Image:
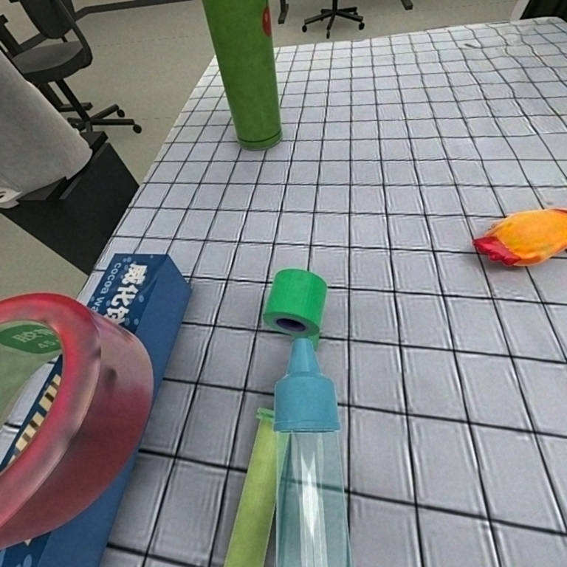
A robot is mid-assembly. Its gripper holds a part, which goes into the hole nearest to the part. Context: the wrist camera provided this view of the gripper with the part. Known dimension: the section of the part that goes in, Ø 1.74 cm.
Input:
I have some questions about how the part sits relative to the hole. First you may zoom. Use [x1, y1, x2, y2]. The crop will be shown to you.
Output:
[240, 280, 390, 430]
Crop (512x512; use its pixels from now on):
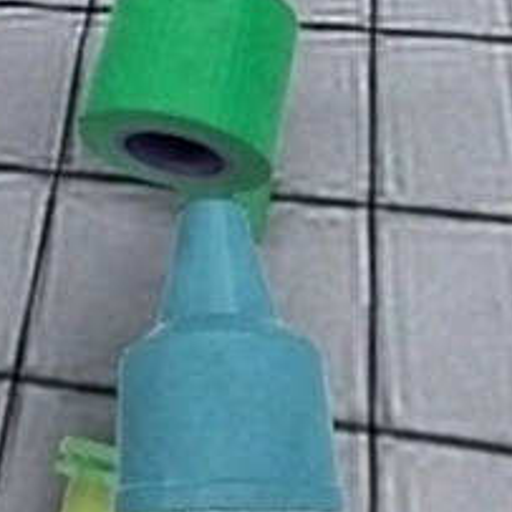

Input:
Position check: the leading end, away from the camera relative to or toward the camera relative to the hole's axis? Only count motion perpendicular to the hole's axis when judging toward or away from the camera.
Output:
Toward

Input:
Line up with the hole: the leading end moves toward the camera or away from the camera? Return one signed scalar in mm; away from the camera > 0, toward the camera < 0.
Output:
5.2

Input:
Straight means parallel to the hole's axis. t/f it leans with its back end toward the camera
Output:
true

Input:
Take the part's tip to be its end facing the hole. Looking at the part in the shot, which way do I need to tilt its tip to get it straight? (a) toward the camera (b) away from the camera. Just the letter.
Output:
a

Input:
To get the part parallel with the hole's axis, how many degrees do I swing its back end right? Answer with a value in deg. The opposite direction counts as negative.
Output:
-14

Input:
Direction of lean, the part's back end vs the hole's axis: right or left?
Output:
Right
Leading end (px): [212, 208]
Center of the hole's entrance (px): [173, 154]
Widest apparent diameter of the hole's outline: 105 px
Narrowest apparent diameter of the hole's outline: 37 px
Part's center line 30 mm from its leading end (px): [222, 388]
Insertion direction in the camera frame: [0.23, -0.84, 0.49]
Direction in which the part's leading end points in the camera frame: [-0.01, -0.84, 0.54]

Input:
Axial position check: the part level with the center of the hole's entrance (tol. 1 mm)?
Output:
No
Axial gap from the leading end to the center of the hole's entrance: 10.0 mm
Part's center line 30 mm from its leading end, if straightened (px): [175, 384]
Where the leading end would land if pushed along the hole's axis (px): [223, 156]
